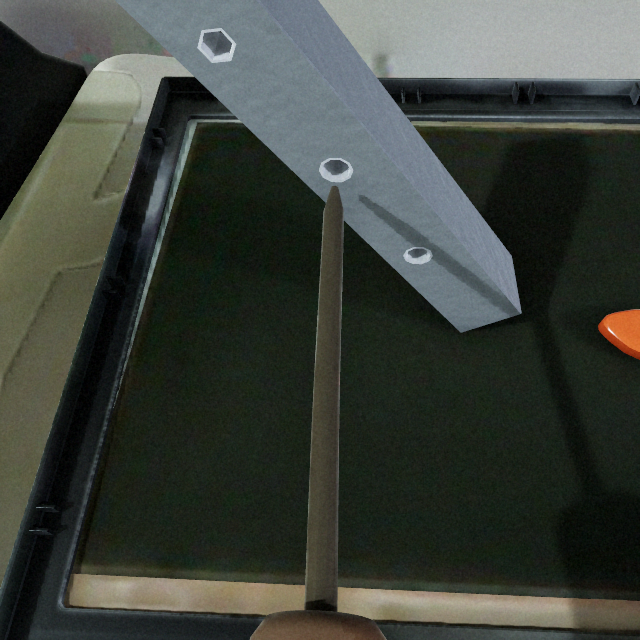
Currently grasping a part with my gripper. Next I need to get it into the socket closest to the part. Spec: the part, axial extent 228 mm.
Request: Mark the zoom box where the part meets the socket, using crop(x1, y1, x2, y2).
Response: crop(270, 140, 400, 270)
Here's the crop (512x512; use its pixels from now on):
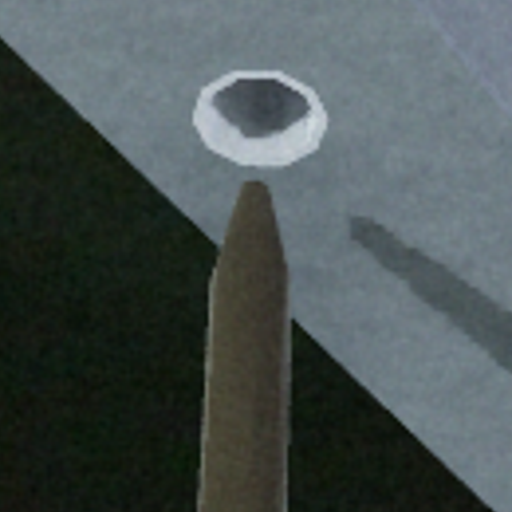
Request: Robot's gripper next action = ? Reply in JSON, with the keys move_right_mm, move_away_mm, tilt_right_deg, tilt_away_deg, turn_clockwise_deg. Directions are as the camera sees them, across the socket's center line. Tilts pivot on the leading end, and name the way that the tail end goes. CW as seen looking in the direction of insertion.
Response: {"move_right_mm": 0.2, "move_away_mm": -2.4, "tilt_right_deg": 0, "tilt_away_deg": 5, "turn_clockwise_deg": 0}
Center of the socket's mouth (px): (260, 119)
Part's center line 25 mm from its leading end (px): (245, 452)
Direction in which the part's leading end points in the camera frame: [0.04, -0.80, 0.60]
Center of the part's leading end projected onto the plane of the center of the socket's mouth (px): (256, 145)
